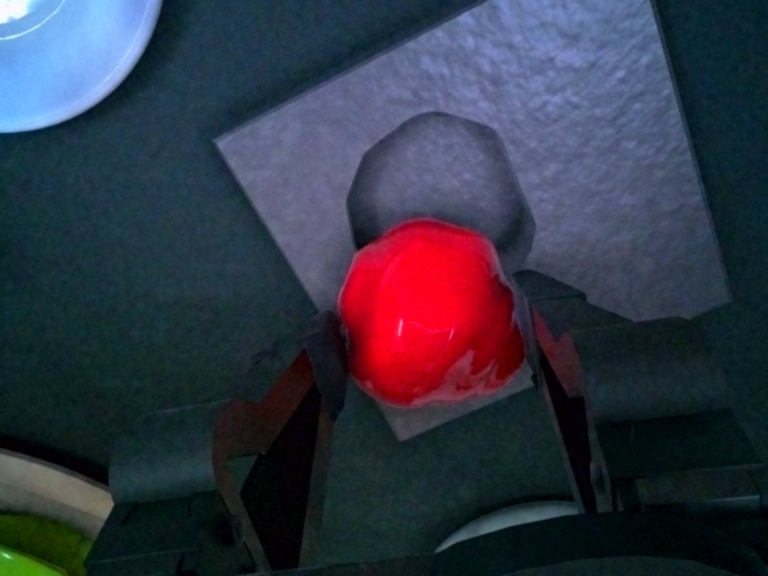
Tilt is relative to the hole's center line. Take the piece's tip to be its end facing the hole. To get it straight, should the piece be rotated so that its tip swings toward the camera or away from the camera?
Toward the camera
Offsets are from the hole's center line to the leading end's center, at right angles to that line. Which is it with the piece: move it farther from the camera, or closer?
Move it closer to the camera, 20.7 mm.
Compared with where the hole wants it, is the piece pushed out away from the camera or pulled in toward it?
Pushed out
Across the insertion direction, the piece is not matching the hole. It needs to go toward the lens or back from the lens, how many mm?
Toward the lens, 20.7 mm.
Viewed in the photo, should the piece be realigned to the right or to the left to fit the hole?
Right
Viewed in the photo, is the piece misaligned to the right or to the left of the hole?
Left
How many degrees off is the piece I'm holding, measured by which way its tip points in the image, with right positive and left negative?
7°
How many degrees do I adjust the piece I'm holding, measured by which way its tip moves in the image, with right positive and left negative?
-7°
